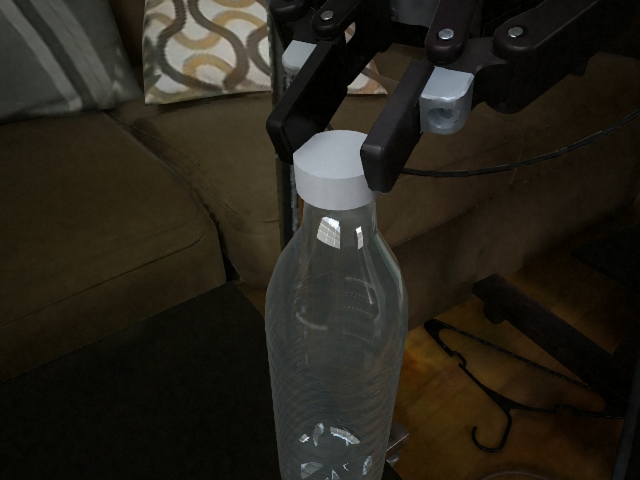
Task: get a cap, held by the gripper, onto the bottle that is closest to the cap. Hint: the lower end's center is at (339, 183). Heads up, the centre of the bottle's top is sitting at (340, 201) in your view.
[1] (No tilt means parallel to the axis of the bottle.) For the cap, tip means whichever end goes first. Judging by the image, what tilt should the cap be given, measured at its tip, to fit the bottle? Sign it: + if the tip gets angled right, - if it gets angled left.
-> -3°

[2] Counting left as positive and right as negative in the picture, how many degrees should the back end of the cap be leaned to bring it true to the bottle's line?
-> -3°

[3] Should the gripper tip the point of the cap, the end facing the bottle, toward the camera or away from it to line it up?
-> Toward the camera

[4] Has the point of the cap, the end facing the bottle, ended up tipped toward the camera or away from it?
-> Away from it
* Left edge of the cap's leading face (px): (296, 183)
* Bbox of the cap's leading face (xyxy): [296, 159, 382, 210]
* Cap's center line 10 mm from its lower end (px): (338, 157)
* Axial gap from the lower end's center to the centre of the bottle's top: 7 mm
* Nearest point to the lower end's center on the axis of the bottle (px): (340, 183)
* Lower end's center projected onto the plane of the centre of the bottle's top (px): (338, 201)
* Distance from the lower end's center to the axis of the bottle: 0 mm
